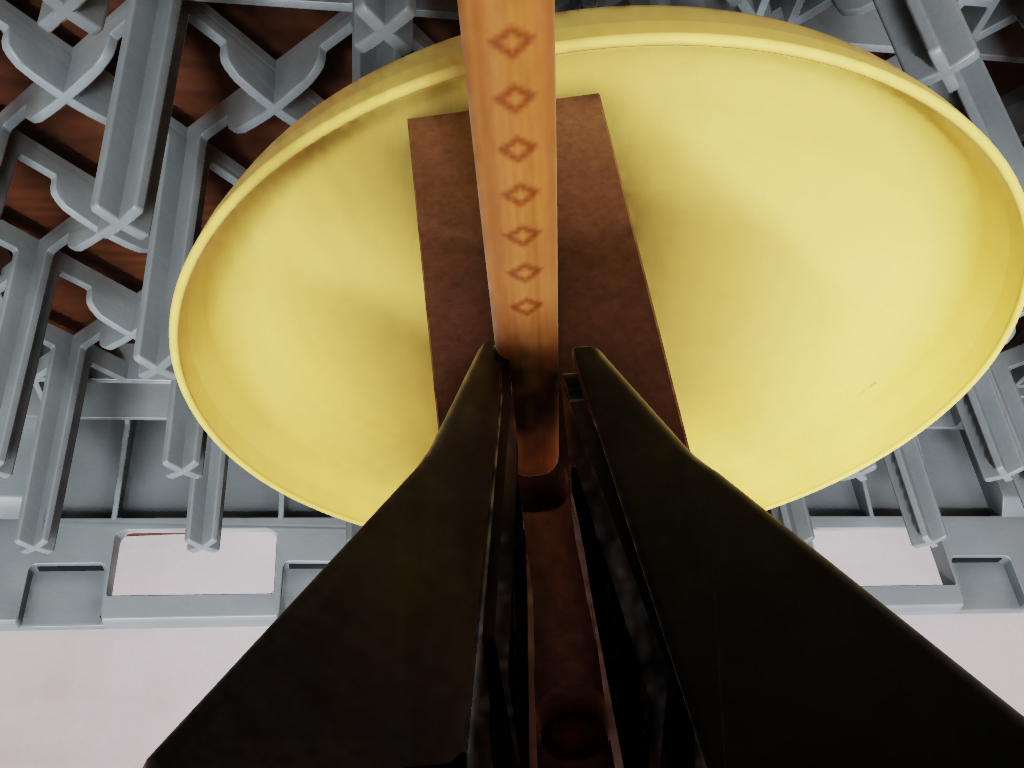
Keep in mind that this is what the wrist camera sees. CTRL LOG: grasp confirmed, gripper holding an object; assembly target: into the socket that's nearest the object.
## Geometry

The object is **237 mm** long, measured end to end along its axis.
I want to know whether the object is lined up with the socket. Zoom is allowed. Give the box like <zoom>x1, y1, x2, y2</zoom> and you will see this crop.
<zoom>430, 370, 620, 560</zoom>
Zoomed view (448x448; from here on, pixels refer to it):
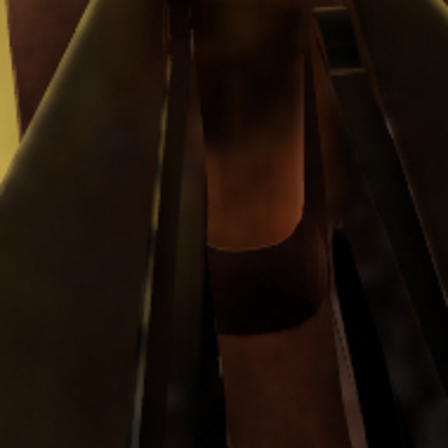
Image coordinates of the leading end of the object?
(243, 206)
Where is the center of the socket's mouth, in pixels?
(251, 266)
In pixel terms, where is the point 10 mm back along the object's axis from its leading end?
(238, 120)
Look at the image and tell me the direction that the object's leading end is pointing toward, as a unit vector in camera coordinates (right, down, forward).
[0.05, 0.54, 0.84]
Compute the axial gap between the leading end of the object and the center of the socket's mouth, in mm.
3
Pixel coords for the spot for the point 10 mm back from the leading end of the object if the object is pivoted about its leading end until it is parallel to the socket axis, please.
(235, 120)
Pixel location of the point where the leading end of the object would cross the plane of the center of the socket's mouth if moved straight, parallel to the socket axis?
(245, 230)
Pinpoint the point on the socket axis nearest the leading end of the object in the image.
(249, 242)
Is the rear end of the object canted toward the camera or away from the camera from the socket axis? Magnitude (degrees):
0°
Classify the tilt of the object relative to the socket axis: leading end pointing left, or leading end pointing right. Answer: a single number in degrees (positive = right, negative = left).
-1
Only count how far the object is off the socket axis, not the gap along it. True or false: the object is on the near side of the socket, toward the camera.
False
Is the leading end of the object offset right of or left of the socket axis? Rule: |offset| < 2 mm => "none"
none
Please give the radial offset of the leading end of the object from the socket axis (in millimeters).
2
